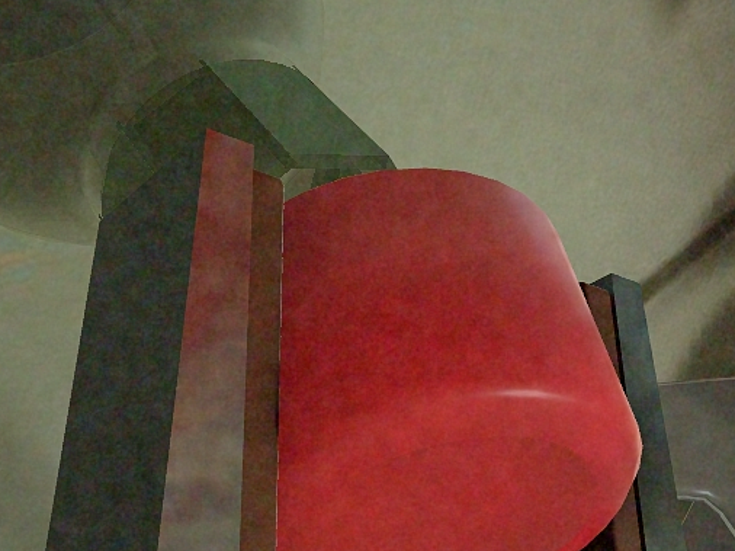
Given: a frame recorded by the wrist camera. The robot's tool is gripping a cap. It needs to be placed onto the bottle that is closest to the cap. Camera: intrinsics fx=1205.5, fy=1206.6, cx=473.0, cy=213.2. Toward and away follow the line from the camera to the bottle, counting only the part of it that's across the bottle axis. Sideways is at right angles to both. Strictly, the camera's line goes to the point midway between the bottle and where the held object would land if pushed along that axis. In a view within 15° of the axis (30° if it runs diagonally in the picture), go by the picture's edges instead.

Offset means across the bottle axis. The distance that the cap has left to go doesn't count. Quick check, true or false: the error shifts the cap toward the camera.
True
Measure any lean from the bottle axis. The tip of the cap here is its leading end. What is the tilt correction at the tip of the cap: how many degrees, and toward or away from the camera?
2.6° away from the camera
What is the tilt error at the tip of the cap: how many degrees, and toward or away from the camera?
2.6° toward the camera
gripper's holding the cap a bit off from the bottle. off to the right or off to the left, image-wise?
to the right
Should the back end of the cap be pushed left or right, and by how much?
Right, 20.2°
